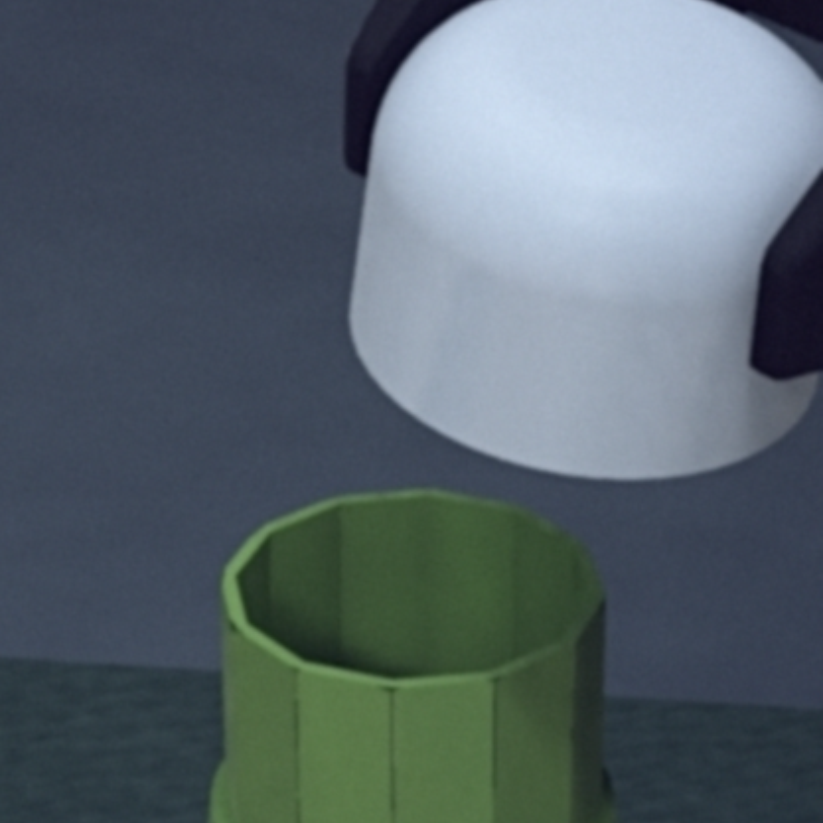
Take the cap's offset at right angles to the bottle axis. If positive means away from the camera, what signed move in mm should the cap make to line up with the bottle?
+7.0 mm
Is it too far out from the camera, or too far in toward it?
Too far in toward the camera, 7.0 mm.
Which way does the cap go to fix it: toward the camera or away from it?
Away from the camera, 7.0 mm.
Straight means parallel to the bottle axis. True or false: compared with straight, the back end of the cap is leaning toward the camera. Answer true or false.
true
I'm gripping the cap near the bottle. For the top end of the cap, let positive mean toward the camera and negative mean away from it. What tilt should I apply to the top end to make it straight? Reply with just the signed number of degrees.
-6.2
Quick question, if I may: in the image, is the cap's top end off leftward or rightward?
It is off 6.7° rightward.
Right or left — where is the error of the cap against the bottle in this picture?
Right
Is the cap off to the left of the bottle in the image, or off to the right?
It's off to the right.
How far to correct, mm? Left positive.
16.0 mm
